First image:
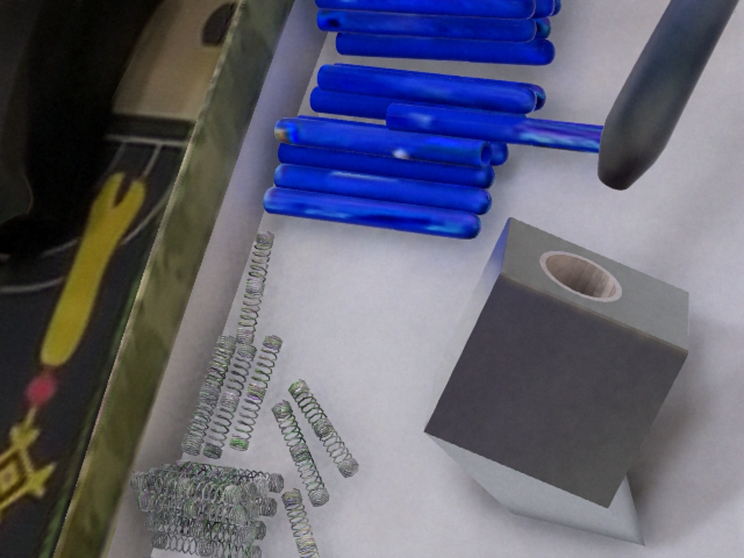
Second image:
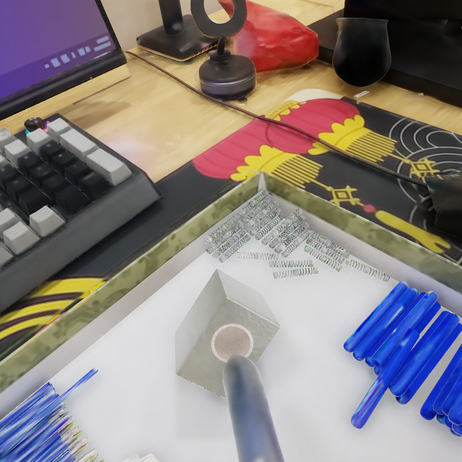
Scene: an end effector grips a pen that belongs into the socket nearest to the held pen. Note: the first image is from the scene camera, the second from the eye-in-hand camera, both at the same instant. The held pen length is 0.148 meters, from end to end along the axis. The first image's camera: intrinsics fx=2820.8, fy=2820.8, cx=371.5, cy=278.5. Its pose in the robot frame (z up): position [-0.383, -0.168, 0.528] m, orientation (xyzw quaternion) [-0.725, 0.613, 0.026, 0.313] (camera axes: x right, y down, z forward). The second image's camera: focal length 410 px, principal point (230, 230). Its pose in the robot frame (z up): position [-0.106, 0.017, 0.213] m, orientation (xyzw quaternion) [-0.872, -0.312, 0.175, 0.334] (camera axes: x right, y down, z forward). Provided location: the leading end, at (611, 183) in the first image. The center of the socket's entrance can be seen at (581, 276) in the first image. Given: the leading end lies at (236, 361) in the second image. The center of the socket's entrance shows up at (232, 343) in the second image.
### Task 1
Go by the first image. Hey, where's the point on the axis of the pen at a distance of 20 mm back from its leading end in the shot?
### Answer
(654, 98)

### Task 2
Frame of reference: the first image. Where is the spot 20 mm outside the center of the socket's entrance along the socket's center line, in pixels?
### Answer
(622, 192)

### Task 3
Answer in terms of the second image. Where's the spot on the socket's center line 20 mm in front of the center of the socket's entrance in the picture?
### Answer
(240, 369)

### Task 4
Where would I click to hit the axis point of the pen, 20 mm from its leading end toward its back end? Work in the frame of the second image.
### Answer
(245, 392)

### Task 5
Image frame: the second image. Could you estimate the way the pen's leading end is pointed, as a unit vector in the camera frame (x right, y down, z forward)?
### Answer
[-0.12, -0.21, 0.97]

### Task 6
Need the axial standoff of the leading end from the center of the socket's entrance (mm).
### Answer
22.5

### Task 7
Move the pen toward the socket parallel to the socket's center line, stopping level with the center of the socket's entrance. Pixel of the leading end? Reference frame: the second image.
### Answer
(228, 333)

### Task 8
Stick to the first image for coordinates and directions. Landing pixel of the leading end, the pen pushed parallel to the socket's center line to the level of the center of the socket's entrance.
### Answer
(564, 278)

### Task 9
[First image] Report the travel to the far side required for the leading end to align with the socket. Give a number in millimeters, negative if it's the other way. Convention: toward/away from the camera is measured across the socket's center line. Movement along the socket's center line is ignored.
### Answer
4.6

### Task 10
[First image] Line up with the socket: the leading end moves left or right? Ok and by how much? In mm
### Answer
2.8 mm right

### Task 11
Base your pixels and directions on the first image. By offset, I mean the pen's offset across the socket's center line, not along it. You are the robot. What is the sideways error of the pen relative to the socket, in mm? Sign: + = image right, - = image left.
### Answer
-2.8 mm

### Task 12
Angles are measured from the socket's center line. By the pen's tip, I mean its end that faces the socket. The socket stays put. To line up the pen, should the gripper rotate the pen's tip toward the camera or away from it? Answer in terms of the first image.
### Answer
Rotate the tip 2° toward the camera.

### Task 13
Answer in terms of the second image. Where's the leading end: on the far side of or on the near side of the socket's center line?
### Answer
Near side
